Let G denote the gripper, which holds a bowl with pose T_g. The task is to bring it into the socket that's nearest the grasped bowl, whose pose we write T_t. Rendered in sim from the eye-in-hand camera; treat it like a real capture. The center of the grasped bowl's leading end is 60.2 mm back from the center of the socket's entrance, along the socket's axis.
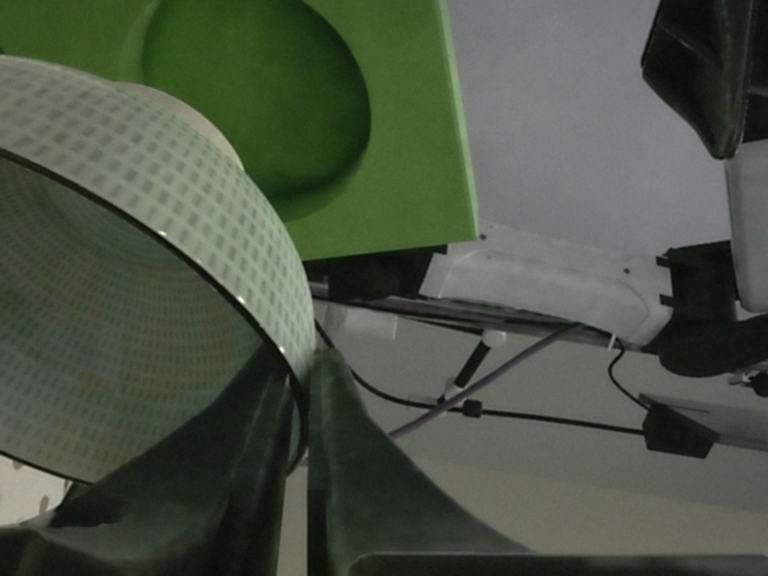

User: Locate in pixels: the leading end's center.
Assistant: [155, 166]
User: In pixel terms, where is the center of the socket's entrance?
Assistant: [243, 113]
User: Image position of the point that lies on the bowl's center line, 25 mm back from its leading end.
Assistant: [107, 237]
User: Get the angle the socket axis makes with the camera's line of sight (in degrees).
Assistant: 28
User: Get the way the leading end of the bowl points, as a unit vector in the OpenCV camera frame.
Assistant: [0.23, -0.73, 0.64]
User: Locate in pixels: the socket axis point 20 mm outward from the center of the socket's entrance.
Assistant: [224, 139]
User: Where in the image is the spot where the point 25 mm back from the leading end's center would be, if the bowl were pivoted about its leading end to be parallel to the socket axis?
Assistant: [113, 218]
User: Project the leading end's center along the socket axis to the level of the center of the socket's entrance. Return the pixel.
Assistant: [227, 80]
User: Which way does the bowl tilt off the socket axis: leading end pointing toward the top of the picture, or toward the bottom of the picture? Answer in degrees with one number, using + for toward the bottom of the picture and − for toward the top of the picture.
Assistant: -13
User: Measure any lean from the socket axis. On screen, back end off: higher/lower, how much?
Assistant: Lower, 13°
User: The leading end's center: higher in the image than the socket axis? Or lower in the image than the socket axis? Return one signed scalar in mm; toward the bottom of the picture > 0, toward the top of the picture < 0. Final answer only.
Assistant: -10
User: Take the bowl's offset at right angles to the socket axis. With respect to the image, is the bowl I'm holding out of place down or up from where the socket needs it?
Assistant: up
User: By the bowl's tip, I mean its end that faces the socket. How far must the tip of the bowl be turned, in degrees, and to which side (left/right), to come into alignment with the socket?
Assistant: 7 degrees, left
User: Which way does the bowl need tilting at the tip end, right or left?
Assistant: Left
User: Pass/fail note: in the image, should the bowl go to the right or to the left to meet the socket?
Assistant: To the right
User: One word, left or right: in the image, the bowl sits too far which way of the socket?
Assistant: left
